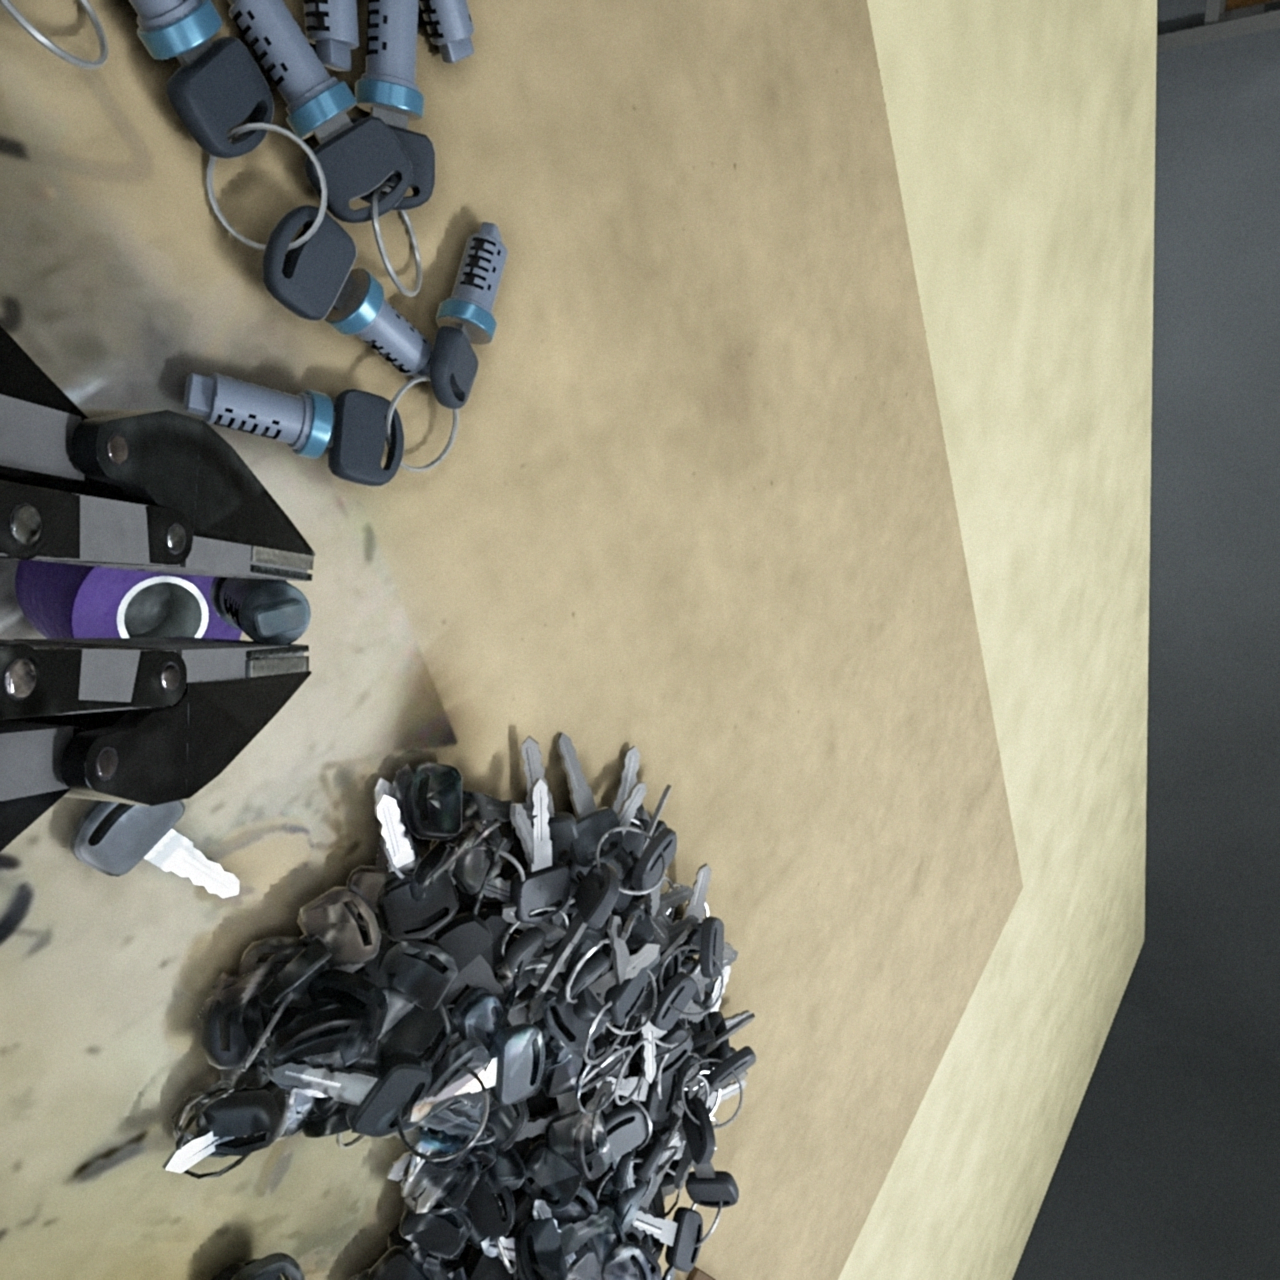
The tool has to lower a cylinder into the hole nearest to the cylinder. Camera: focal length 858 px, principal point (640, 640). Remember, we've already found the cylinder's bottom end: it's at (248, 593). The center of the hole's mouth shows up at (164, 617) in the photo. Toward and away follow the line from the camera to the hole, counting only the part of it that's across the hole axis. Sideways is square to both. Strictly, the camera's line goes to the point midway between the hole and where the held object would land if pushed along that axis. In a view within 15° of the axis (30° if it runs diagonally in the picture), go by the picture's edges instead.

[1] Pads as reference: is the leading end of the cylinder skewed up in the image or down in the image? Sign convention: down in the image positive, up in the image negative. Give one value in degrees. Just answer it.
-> -9

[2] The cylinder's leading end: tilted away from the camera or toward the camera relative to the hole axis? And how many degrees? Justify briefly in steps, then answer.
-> Leading end at (248, 593)
30 mm back along its center line: (281, 618)
If it were straight, that would be at (318, 622)
The difference has a component of 31.8 px toward the camera
At about 5.07 px/mm, that's 31.8 / 5.07 = 6.3 mm
Its tail end leans asin(6.3 / 30) = 12° that way, so its leading end points away from the camera
Answer: 12 deg away

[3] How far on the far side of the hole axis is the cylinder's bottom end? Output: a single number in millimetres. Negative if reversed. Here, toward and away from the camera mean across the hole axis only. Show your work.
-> Leading end at (248, 593), hole at (164, 617)
Gap along the axis ≈ 14.9 mm
Pushed straight in, it lands at (218, 580)
Its miss has a component of 28.5 px away from the camera
Scale that way ≈ 4.73 px/mm
Offset = 28.5 / 4.73 = 6.0 mm
Answer: +6.0

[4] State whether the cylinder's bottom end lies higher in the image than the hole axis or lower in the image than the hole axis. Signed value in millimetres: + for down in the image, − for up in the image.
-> -12.1

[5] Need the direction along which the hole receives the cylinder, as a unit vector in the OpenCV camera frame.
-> [-0.73, -0.22, 0.65]

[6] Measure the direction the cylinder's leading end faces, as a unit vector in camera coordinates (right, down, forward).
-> [-0.57, -0.20, 0.80]

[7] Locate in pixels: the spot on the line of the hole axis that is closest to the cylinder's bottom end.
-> (191, 632)
